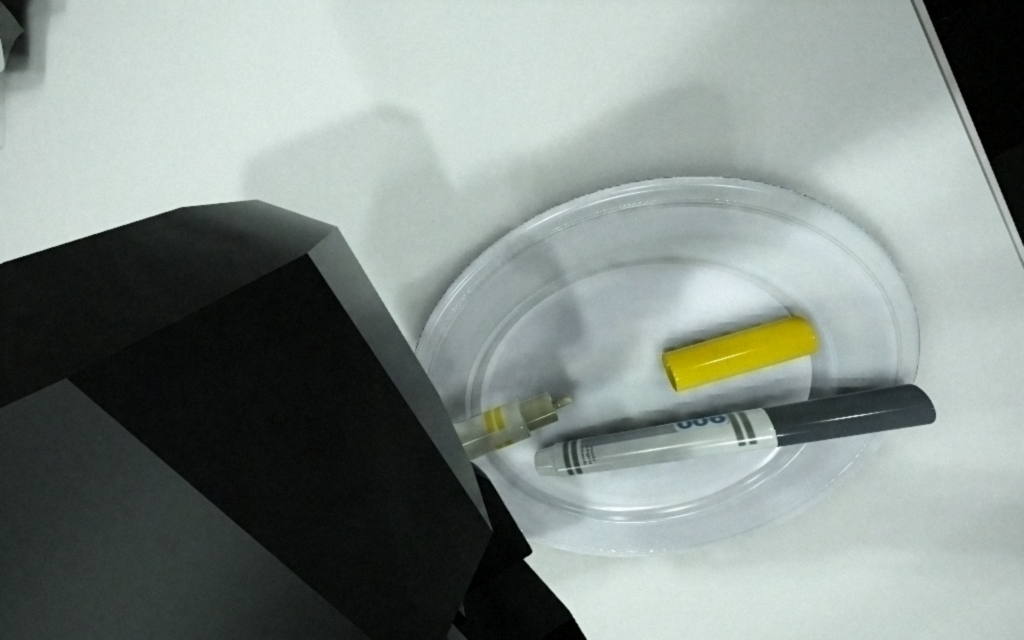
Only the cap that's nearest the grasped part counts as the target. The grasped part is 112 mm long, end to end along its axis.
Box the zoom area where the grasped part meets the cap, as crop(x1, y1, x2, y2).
crop(480, 270, 770, 560)
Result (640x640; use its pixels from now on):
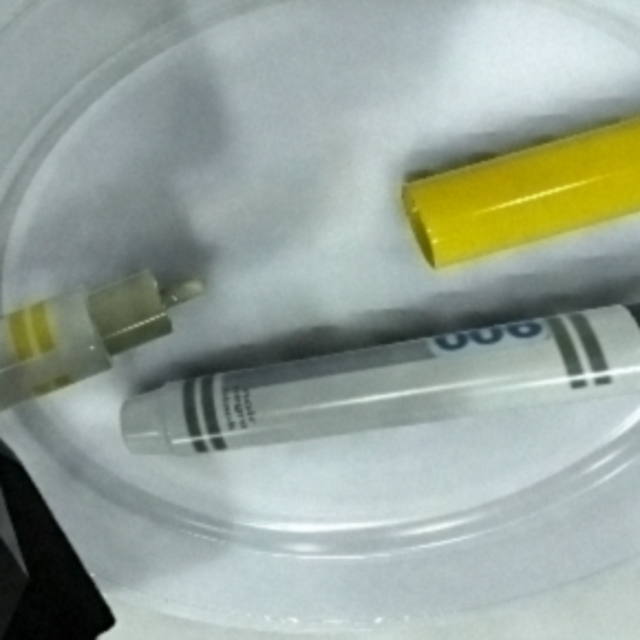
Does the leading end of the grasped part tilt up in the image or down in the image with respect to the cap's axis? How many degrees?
up, 5 deg
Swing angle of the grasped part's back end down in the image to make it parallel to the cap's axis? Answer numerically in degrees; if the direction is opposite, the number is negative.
-5
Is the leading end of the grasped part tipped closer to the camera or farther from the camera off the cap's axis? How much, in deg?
farther, 7 deg
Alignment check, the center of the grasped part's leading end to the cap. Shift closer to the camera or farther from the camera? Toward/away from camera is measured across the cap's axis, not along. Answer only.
farther
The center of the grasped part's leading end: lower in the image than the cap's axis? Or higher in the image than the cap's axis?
higher
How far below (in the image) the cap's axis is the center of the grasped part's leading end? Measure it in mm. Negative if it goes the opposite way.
-0.7
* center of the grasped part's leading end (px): (206, 282)
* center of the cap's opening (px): (418, 226)
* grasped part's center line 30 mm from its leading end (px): (38, 348)
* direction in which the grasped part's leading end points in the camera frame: [0.92, -0.38, -0.05]
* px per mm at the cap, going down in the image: 6.3
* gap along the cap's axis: 35.4 mm
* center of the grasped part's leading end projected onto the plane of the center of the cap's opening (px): (424, 220)
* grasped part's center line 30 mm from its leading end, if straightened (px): (38, 330)
